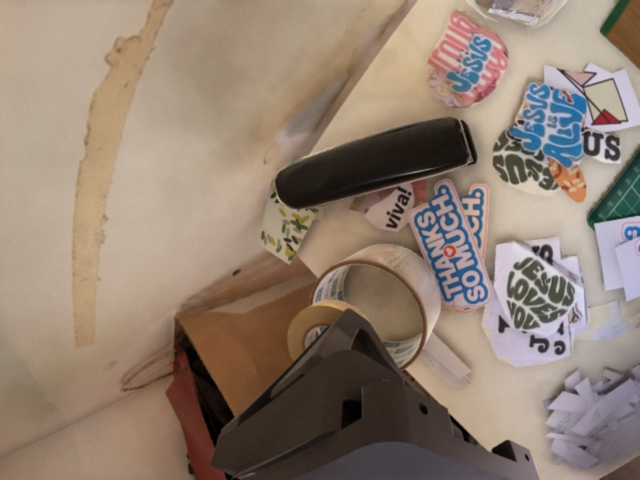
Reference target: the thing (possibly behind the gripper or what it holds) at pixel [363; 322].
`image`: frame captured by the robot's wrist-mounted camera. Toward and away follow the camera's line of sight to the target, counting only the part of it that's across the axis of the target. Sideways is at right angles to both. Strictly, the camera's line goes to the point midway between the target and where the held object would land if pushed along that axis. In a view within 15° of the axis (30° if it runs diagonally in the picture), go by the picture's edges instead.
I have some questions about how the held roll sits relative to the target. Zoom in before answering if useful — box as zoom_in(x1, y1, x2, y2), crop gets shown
zoom_in(260, 180, 490, 410)
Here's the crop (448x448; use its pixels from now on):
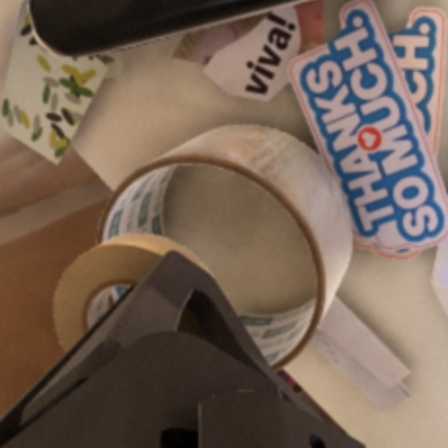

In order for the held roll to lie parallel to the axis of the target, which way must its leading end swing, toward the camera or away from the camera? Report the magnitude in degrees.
Toward, 8°

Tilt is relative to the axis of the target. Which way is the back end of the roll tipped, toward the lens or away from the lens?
Toward the lens

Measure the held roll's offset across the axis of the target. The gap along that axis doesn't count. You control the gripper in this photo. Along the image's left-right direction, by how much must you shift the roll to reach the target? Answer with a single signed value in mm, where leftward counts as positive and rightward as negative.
-4 mm
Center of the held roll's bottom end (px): (147, 312)
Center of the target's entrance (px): (201, 277)
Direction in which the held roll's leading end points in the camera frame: [0.44, -0.08, 0.89]
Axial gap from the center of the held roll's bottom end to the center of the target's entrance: 31 mm
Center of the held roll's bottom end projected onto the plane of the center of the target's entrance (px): (192, 269)
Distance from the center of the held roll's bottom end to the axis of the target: 4 mm
